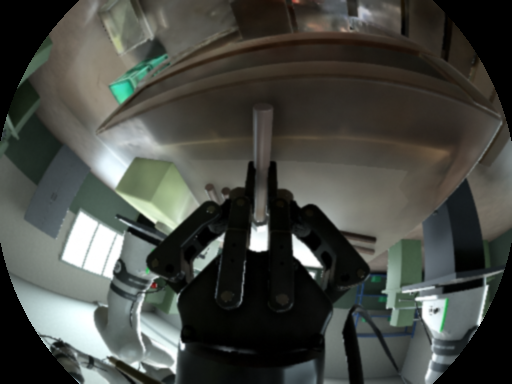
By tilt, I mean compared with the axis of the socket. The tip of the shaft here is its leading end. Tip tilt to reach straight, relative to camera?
10° away from the camera.
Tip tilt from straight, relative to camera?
10° toward the camera.
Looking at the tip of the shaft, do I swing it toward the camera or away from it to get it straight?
Away
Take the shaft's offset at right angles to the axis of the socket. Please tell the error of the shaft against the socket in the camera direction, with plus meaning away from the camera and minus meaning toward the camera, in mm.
-4 mm
